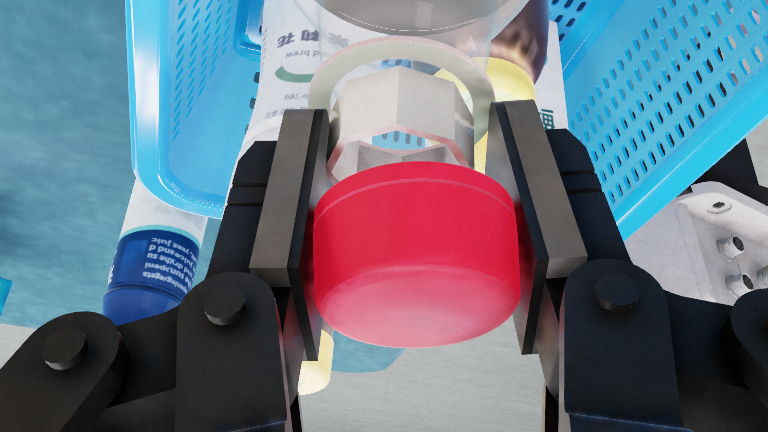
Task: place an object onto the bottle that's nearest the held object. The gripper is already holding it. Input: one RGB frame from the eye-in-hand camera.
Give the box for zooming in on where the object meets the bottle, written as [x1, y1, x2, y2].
[280, 40, 600, 360]
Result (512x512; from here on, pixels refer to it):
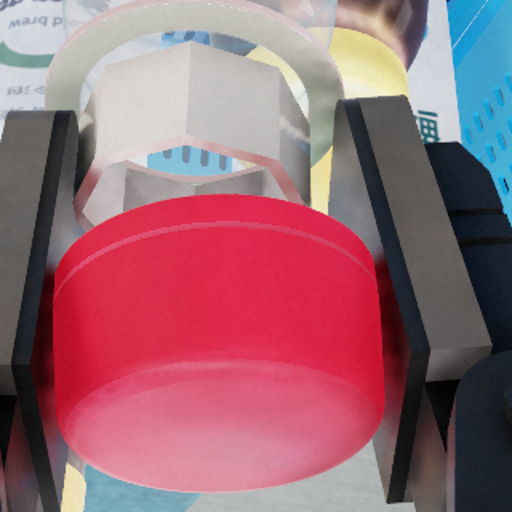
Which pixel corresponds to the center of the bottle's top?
(188, 213)
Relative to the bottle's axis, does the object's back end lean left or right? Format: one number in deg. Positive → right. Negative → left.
4
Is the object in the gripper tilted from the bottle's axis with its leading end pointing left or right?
Left
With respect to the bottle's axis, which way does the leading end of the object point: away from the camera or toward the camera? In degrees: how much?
Toward, 1°
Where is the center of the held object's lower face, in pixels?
(213, 286)
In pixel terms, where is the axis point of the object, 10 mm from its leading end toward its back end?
(218, 379)
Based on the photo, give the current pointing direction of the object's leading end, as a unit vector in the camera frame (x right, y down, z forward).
[-0.02, -0.85, 0.53]
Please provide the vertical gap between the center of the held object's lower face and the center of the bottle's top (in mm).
11.1 mm
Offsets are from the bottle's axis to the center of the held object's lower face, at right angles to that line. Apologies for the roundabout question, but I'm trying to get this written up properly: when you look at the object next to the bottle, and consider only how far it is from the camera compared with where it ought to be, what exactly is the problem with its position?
It's too close to the camera
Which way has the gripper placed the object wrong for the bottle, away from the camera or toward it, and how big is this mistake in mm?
Toward the camera, 3.5 mm.
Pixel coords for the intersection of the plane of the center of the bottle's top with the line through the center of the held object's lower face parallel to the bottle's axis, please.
(216, 194)
